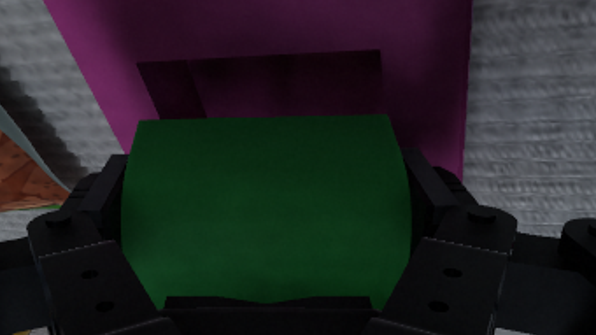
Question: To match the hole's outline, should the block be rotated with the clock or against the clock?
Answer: against
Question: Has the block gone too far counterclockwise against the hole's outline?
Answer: No
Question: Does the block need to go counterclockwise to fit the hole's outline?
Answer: Yes
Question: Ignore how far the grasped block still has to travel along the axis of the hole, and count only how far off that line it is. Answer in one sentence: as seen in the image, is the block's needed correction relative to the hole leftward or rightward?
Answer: Its needed correction is leftward.
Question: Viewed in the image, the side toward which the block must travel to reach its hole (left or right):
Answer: Left
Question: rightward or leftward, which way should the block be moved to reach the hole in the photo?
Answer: leftward
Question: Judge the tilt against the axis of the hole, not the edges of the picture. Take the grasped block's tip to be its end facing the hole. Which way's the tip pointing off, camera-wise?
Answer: Away from the camera.
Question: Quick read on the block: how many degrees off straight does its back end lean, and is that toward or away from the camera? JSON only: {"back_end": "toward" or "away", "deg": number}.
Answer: {"back_end": "toward", "deg": 16}
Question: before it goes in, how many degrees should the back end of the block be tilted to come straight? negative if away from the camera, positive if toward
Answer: -16°
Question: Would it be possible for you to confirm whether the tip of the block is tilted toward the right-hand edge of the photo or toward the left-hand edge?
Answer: It is tilted toward the left-hand edge.
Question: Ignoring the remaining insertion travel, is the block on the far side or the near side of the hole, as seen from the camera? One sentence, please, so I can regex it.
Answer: It is on the far side.
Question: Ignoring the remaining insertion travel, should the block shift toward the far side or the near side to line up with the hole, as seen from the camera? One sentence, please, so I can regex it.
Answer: It should shift toward the near side.
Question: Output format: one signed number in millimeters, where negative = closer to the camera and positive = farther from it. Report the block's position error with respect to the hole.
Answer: 9
